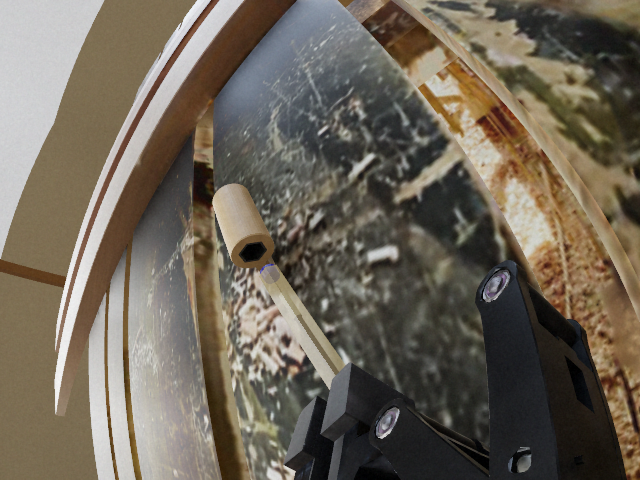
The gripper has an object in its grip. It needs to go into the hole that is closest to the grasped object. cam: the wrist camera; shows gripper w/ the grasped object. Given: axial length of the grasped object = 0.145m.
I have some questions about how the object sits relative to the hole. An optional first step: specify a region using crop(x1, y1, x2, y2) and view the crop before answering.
crop(210, 200, 380, 370)
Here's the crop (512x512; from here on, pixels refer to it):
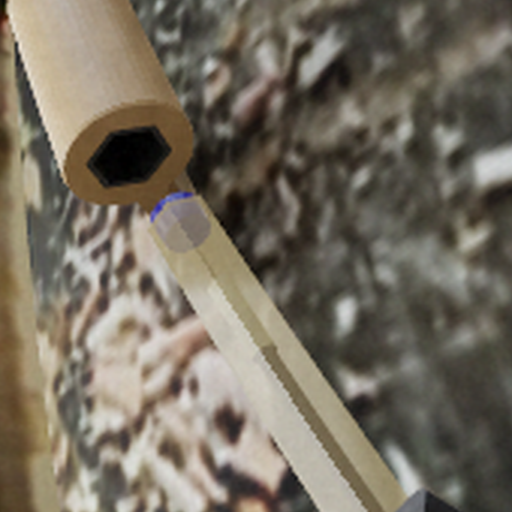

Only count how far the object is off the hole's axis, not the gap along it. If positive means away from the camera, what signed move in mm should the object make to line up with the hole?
+6.0 mm

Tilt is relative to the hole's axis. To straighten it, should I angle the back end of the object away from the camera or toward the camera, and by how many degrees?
Away from the camera, 4 degrees

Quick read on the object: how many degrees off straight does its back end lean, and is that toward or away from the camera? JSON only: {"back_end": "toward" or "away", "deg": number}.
{"back_end": "toward", "deg": 4}

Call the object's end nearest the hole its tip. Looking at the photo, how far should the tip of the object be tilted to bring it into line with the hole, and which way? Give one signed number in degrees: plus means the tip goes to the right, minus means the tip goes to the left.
5°
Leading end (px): x=173, y=210
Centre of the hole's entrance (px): x=129, y=157
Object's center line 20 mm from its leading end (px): x=255, y=339
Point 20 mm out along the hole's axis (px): x=182, y=278
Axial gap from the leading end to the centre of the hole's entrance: 15.5 mm
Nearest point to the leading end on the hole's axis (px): x=169, y=248
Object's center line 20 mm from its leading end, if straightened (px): x=242, y=355
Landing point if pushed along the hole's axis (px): x=132, y=118
